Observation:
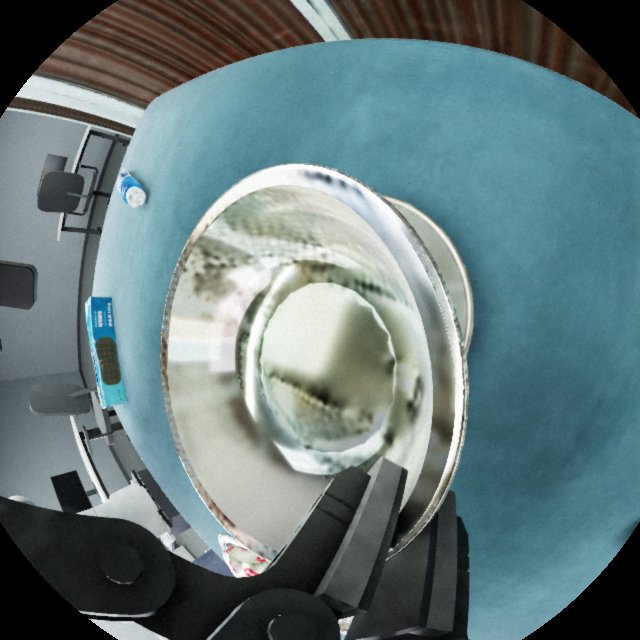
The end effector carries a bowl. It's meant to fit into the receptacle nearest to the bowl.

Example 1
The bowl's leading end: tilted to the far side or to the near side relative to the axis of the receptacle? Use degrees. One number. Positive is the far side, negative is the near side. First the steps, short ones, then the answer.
Leading end at (316, 369)
30 mm back along its center line: (258, 377)
If it were straight, that would be at (268, 388)
The difference has a component of 7.9 px to the far side
At about 2.18 px/mm, that's 7.9 / 2.18 = 3.6 mm
Its tail end leans asin(3.6 / 30) = 7° that way, so its leading end points to the near side
So: -7
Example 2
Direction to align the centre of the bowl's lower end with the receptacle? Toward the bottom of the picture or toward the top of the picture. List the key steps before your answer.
Leading end at (316, 369), receptacle at (340, 313)
Gap along the axis ≈ 34.8 mm
Pushed straight in, it lands at (349, 355)
Its miss has a component of 42.9 px toward the bottom of the picture
Scale that way ≈ 1.89 px/mm
Offset = 42.9 / 1.89 = 22.7 mm
So: Up
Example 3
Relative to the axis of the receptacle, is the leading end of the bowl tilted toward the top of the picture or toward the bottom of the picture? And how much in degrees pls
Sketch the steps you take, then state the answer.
Leading end at (316, 369)
30 mm back along its center line: (258, 377)
If it were straight, that would be at (268, 388)
The difference has a component of 12.3 px toward the top of the picture
At about 3.05 px/mm, that's 12.3 / 3.05 = 4.0 mm
Its tail end leans asin(4.0 / 30) = 8° that way, so its leading end points toward the bottom of the picture
So: 8° down
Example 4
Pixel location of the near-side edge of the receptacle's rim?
(462, 279)
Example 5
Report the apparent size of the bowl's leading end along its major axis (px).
187
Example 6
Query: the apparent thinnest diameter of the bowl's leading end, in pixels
151
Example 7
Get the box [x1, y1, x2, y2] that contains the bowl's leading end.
[256, 274, 407, 459]
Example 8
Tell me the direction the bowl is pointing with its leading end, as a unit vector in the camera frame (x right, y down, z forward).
[0.62, 0.05, 0.78]
